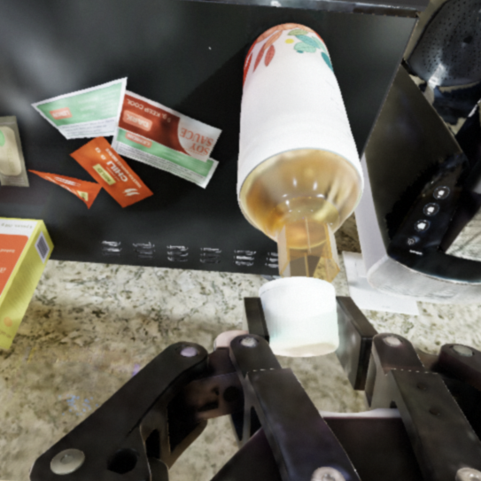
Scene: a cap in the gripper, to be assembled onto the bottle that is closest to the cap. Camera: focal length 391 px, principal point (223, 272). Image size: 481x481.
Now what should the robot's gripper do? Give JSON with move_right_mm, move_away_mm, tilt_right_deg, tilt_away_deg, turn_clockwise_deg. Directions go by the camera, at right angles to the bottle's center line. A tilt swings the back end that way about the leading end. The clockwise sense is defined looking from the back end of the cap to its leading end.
{"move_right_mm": 6.5, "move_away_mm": 4.0, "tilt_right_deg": 4, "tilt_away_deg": -13, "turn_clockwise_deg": 0}
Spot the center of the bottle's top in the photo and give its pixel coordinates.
(309, 272)
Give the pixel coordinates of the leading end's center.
(295, 291)
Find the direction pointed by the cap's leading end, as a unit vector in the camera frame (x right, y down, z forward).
[0.05, -0.91, 0.42]
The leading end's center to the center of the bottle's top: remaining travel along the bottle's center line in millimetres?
12.4 mm
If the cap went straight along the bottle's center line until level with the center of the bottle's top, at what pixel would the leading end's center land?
(293, 268)
